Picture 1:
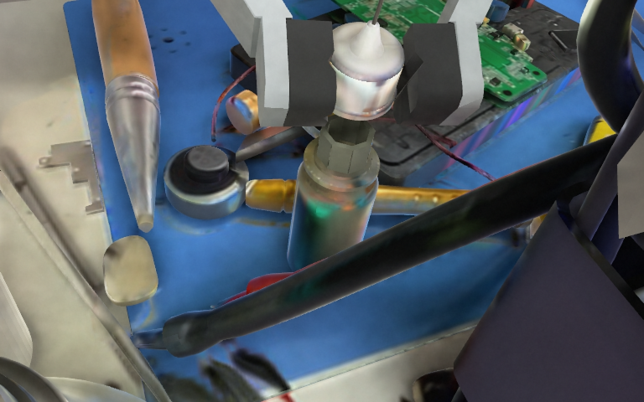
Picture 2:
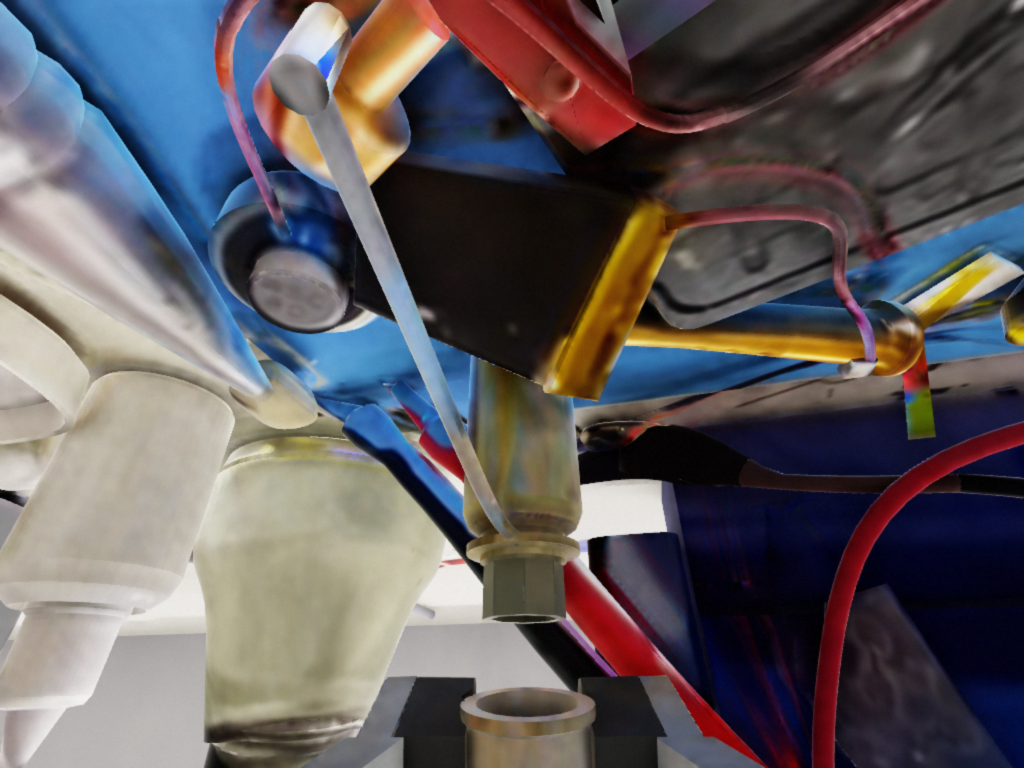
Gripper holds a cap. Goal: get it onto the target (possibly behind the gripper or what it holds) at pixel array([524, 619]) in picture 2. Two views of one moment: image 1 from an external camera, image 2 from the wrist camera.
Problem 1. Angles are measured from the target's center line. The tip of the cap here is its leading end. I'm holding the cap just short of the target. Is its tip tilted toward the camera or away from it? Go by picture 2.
Toward the camera.

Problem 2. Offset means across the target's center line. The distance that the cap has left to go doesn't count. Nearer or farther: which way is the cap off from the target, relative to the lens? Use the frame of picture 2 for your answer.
Nearer

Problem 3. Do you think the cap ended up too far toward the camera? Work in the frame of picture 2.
Yes

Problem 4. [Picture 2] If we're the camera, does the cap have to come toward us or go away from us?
away from us
